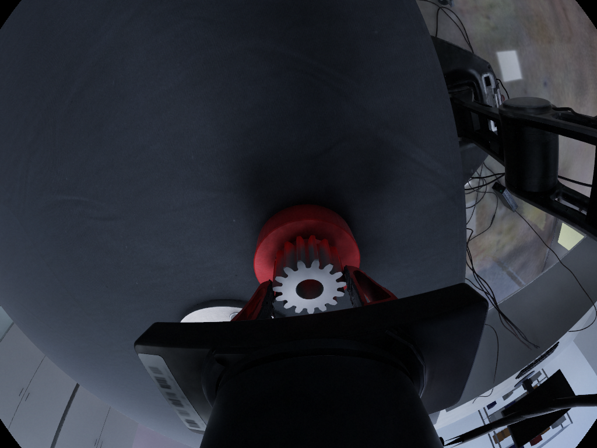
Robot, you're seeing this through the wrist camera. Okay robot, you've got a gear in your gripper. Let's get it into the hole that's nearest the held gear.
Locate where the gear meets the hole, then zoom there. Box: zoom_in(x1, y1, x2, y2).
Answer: zoom_in(230, 180, 380, 330)
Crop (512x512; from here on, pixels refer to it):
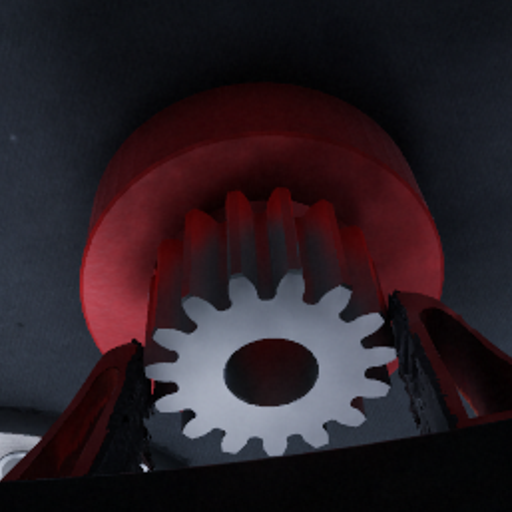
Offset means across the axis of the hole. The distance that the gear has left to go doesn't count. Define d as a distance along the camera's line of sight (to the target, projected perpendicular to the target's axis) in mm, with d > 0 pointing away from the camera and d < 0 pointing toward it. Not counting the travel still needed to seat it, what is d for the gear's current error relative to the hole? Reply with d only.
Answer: -6.0
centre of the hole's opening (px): [264, 297]
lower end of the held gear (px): [263, 282]
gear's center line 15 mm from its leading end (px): [267, 333]
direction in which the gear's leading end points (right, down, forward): [-0.02, -0.47, 0.88]
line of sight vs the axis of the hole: 38°
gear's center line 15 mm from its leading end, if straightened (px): [269, 333]
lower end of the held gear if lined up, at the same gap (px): [265, 307]
